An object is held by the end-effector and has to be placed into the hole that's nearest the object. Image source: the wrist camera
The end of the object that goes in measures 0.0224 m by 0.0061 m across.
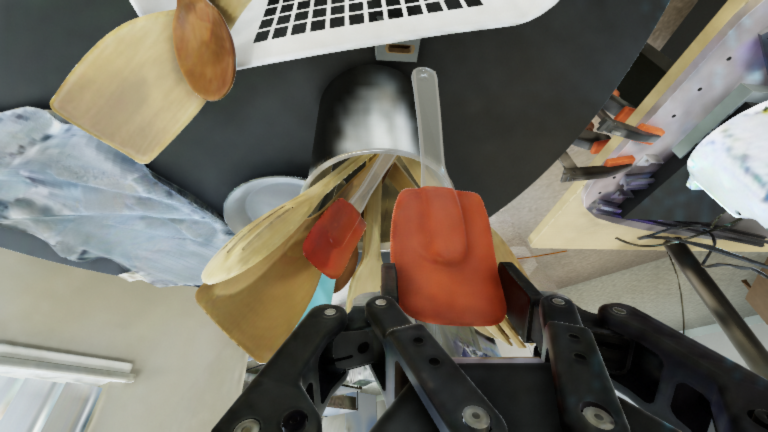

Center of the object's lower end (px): (423, 69)
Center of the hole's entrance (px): (400, 48)
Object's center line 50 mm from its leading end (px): (426, 95)
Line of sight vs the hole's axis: 24°
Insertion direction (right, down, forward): [-0.07, -0.78, 0.62]
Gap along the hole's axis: 22 mm
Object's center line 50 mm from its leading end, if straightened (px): (431, 97)
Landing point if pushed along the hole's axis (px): (419, 58)
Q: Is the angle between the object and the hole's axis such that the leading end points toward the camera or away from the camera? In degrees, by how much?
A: Away, 3°
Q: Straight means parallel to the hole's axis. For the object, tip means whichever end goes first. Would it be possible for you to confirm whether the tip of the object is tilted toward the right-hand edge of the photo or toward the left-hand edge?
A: It is tilted toward the right-hand edge.
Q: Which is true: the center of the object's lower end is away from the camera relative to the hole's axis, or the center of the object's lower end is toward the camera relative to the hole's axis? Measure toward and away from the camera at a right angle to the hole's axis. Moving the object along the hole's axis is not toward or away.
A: Away
